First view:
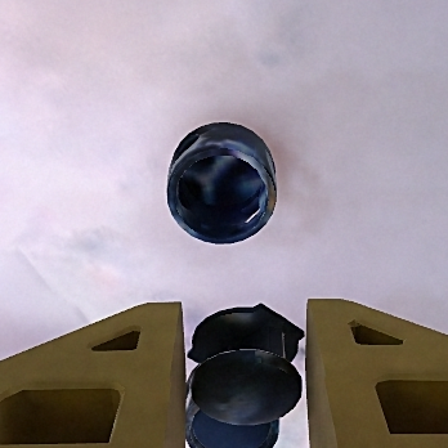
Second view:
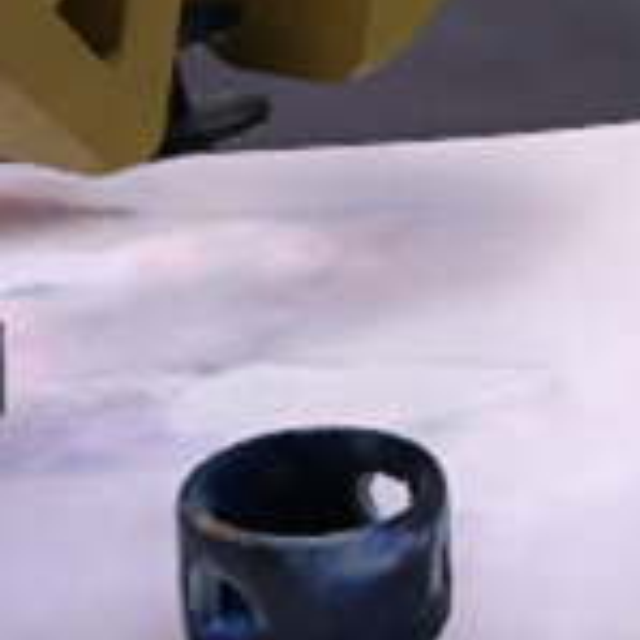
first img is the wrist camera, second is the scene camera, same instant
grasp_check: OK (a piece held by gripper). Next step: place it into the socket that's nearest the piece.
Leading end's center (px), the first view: (244, 340)
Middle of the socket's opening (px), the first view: (221, 198)
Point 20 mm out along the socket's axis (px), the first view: (218, 274)
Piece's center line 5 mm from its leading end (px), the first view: (245, 375)
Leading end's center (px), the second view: (161, 140)
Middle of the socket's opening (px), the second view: (312, 482)
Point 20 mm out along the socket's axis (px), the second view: (299, 189)
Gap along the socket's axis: 21.9 mm
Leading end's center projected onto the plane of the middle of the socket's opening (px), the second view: (181, 461)
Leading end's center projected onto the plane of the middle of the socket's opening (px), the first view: (243, 247)
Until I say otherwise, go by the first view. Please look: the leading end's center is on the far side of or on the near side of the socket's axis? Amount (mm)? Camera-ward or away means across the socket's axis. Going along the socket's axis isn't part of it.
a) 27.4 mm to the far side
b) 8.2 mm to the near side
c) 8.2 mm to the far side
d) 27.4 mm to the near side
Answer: c
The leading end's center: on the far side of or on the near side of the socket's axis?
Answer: Far side
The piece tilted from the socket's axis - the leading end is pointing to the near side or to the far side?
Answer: Near side
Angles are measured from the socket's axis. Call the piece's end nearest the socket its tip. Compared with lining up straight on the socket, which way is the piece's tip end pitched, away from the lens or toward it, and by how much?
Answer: Toward the lens, 15.3°
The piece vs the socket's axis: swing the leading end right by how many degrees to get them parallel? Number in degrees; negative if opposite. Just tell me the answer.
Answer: 1.1
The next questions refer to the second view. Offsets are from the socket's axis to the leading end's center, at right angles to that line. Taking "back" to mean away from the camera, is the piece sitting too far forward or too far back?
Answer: too far back
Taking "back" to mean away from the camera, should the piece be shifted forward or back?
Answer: forward
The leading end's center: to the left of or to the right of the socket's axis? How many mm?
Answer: 7.7 mm left
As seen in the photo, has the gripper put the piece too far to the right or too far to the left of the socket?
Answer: It has put it too far to the left.
